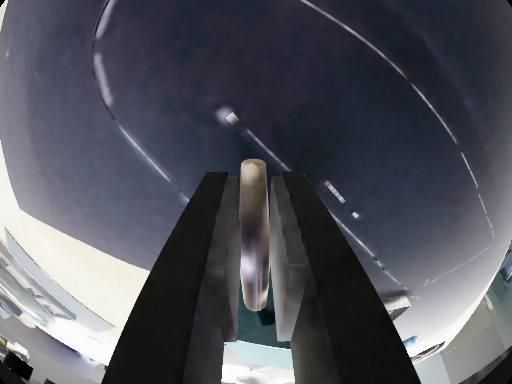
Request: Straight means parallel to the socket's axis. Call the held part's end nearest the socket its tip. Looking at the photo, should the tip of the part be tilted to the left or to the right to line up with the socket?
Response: To the right.

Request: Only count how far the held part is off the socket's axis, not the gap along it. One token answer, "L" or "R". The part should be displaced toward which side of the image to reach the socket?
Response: R

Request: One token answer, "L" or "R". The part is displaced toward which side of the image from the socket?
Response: L

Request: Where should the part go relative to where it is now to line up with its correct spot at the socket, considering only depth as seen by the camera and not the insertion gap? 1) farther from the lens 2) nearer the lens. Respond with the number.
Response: 2

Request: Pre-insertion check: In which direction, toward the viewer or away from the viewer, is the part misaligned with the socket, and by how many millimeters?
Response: Away from the viewer, 3 mm
